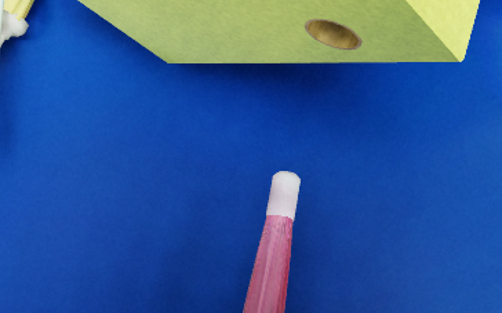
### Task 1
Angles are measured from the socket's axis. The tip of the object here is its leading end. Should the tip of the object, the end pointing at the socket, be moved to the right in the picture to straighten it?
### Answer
Yes
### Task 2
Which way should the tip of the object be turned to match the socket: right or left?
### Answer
Right
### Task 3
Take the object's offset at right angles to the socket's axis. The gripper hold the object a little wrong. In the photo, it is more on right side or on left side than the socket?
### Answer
Right side
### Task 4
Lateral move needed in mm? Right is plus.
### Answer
-1.0 mm
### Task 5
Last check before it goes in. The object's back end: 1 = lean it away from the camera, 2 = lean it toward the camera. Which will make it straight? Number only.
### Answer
1
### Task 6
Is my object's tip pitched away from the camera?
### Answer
Yes.
